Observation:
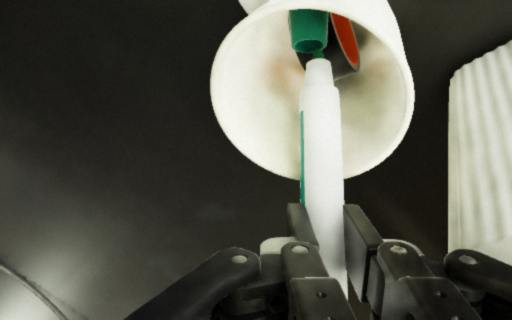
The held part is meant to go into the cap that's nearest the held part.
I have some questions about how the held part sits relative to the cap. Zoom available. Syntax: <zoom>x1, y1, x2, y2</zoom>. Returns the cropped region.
<zoom>250, 0, 390, 140</zoom>
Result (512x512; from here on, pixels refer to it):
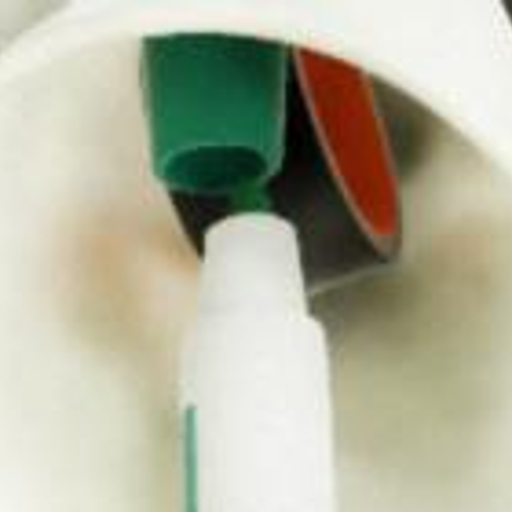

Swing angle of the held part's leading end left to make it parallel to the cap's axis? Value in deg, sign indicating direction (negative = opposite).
-1.4

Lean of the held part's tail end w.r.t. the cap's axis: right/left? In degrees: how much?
Right, 1.4°

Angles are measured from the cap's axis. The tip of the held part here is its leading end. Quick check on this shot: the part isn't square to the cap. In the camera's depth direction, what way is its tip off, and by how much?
Away from the camera, 6.4°

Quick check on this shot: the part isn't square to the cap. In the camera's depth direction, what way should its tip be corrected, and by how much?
Toward the camera, 6.4°

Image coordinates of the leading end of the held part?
[248, 183]

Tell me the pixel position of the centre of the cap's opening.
[216, 168]

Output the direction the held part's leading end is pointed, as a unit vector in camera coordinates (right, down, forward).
[0.02, -0.96, 0.27]

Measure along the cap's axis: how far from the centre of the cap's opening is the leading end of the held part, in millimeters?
4 mm

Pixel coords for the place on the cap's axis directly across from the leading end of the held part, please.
[216, 194]

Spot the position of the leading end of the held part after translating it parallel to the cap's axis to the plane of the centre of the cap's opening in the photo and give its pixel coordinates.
[249, 157]
